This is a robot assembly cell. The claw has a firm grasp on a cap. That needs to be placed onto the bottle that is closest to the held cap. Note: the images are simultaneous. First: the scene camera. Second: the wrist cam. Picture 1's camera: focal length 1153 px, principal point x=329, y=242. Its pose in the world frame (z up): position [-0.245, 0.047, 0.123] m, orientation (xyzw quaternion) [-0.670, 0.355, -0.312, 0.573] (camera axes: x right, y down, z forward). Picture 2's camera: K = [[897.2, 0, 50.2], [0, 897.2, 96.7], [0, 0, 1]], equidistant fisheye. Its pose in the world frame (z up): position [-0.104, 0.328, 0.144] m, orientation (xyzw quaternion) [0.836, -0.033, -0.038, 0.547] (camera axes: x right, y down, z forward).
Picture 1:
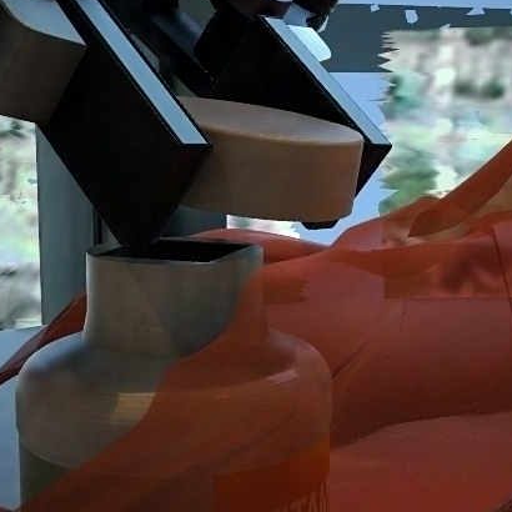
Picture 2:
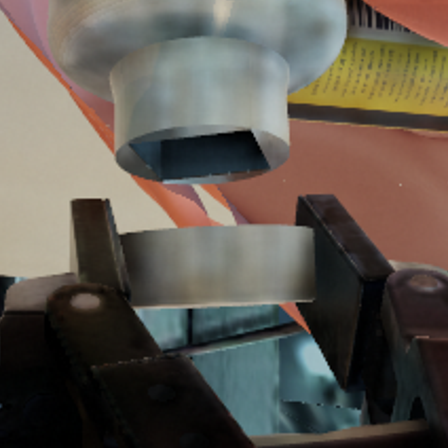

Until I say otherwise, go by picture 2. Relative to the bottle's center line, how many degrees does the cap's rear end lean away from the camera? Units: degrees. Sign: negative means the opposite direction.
10
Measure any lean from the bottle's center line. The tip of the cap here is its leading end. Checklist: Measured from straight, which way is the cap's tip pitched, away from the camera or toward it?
The tip is pitched 10° toward the camera.
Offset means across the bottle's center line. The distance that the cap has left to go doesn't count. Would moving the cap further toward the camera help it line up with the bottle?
Yes
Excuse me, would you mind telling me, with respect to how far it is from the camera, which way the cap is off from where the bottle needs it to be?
Too far from the camera
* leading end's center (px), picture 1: x=237, y=192
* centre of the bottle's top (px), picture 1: x=175, y=249
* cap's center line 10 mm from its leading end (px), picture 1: x=246, y=134
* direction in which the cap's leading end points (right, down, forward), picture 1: [-0.16, 0.96, 0.22]
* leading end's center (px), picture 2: x=207, y=236
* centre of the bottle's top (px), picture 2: x=202, y=157
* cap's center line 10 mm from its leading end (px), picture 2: x=209, y=290
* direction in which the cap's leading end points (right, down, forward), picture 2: [-0.01, -0.97, 0.24]
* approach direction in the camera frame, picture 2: [0.03, -0.92, 0.40]
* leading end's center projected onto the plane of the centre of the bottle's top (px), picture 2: x=206, y=180
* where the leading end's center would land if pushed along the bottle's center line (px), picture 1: x=237, y=255
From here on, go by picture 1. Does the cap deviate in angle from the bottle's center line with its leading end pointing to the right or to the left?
left
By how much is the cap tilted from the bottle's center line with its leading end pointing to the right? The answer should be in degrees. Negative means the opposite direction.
-8
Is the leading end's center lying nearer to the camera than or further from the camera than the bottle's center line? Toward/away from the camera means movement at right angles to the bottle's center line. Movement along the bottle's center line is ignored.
nearer
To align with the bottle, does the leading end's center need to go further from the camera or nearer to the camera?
further
